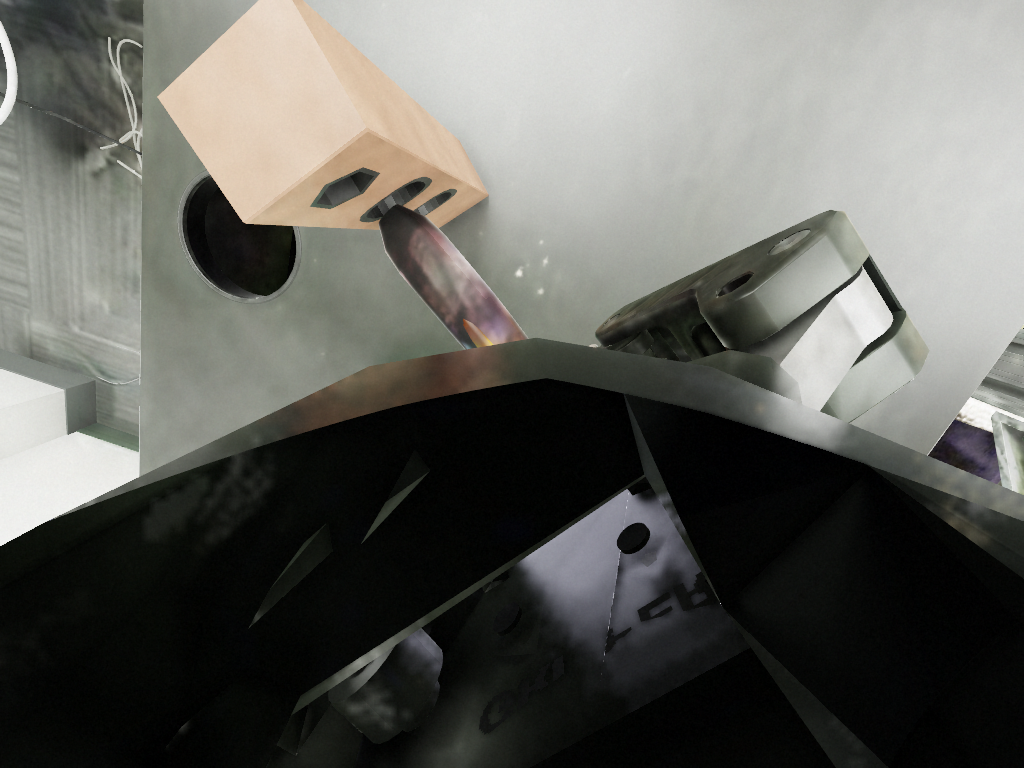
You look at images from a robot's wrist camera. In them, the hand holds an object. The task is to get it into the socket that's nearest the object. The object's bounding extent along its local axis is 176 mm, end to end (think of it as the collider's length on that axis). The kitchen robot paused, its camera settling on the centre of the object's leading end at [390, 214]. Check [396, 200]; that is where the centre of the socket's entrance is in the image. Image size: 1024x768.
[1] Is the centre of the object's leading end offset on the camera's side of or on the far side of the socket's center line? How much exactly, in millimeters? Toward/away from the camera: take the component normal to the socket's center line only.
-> 4.4 mm to the far side
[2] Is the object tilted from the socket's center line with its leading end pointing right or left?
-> Left
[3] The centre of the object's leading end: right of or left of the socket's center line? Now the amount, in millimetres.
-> 4.5 mm left
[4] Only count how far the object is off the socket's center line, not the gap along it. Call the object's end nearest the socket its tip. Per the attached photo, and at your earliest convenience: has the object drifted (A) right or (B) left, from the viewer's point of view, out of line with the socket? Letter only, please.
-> B
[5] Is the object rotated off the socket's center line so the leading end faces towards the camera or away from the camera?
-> Away
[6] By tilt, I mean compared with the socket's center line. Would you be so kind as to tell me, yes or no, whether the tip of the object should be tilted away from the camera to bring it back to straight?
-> No
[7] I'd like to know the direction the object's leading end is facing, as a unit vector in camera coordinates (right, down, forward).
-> [-0.62, -0.79, -0.04]
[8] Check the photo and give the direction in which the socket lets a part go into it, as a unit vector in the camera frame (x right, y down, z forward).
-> [-0.49, -0.84, -0.22]
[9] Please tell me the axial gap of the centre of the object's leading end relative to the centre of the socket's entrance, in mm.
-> 2.0
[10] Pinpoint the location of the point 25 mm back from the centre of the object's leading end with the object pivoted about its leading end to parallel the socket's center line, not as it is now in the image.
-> [426, 275]
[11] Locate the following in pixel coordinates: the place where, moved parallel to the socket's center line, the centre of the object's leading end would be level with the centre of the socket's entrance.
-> [387, 209]
